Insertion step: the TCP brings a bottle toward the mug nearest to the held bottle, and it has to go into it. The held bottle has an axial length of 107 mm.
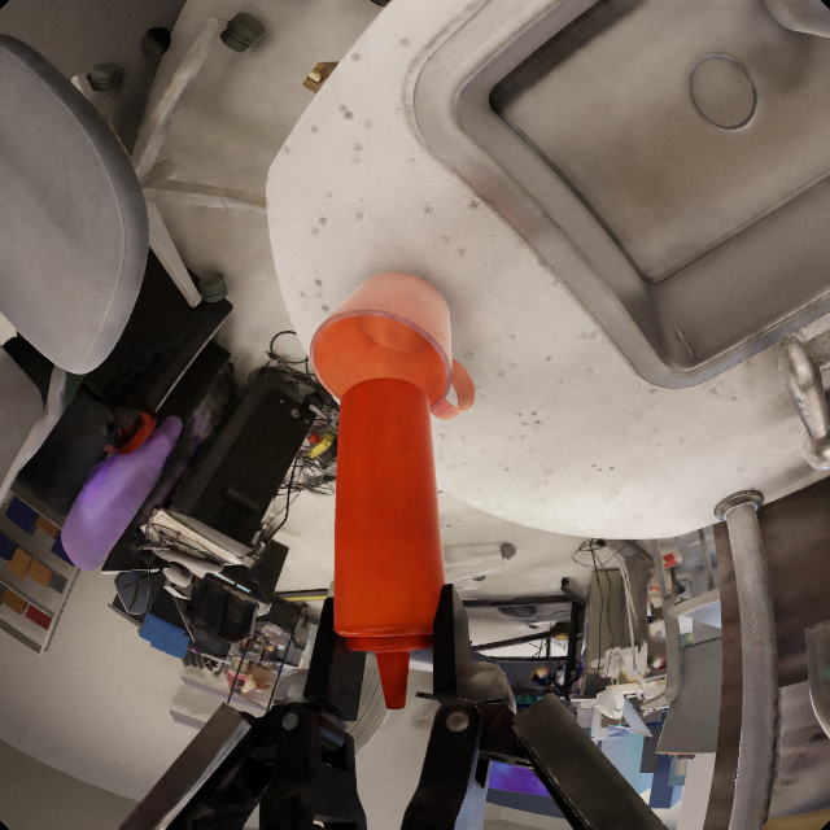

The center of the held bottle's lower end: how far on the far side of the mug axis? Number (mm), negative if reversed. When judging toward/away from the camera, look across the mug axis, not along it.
4.0
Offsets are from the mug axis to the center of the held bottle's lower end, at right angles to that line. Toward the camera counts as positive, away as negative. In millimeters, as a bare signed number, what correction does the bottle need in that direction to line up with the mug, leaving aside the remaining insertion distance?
4.0
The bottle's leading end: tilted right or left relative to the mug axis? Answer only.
Left
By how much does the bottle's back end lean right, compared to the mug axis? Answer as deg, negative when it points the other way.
16
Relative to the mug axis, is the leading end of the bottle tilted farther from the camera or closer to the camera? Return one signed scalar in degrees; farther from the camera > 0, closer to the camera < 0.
-3
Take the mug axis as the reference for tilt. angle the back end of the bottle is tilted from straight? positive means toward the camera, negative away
-3°
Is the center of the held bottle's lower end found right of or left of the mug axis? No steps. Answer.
Right
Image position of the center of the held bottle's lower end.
(384,400)
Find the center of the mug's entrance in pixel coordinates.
(377,372)
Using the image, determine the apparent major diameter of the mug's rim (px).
135
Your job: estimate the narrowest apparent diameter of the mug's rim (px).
94
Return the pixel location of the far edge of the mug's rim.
(364,411)
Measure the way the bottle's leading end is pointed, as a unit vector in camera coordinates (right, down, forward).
[-0.06, -0.84, 0.53]
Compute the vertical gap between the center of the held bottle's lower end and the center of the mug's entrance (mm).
8.8
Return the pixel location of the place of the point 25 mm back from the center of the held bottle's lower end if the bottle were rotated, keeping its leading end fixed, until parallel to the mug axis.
(366,453)
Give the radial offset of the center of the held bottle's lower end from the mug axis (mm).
7.3
